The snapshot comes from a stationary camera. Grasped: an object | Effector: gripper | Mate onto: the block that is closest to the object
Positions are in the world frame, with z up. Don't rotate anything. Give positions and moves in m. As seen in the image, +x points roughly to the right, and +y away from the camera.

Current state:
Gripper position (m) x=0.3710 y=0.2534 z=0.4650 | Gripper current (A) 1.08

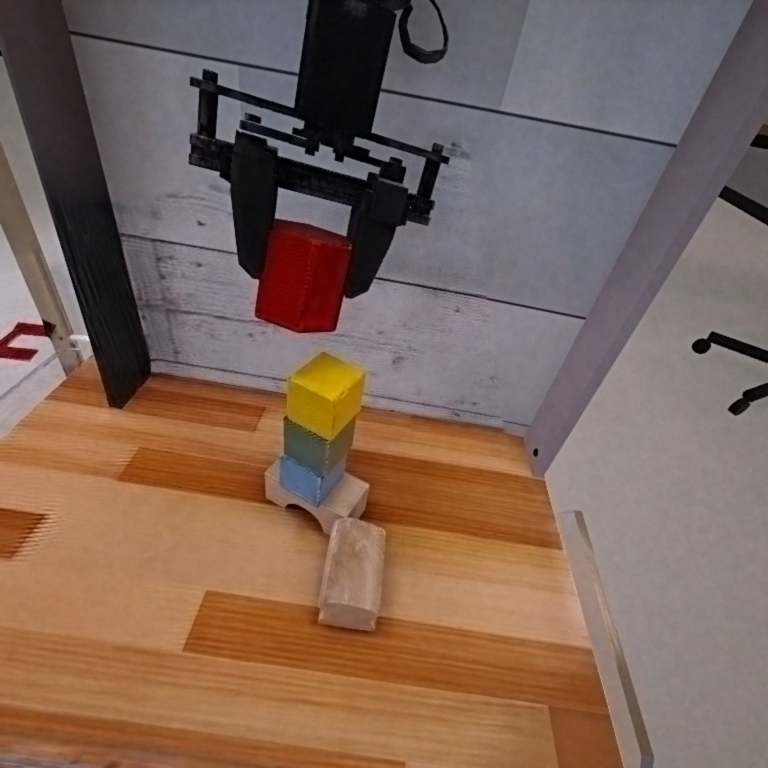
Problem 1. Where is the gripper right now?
x=0.3710 y=0.2534 z=0.4650

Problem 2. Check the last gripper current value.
1.08 A

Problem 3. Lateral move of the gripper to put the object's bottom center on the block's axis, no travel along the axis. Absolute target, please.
x=0.3876 y=0.2399 z=0.4650
